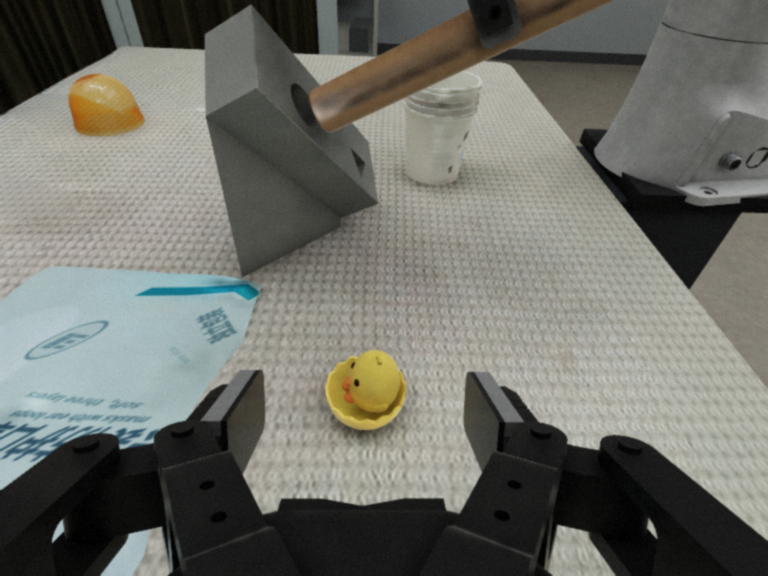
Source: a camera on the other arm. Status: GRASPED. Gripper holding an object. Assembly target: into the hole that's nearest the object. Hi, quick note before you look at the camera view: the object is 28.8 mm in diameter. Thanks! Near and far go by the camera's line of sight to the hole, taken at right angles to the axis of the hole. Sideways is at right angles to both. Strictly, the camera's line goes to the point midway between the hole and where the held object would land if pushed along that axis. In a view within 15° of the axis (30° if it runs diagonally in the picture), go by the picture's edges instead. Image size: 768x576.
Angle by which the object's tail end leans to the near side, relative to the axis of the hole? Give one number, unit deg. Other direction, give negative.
0

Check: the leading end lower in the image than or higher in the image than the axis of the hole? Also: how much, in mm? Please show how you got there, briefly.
Leading end at (320, 112), hole at (304, 106)
Gap along the axis ≈ 12.3 mm
Pushed straight in, it lands at (305, 119)
Its miss has a component of 12.7 px toward the bottom of the picture
Scale that way ≈ 1.59 px/mm
Offset = 12.7 / 1.59 = 8.0 mm
Final answer: lower, 8.0 mm

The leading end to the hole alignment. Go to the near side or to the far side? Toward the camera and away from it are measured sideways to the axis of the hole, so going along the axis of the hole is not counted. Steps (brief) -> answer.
Leading end at (320, 112), hole at (304, 106)
Gap along the axis ≈ 12.3 mm
Pushed straight in, it lands at (305, 119)
Its miss has a component of 5.7 px to the near side
Scale that way ≈ 0.55 px/mm
Offset = 5.7 / 0.55 = 10.4 mm
Final answer: far side
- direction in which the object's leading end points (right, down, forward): [-0.89, 0.27, 0.36]
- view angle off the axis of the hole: 68°
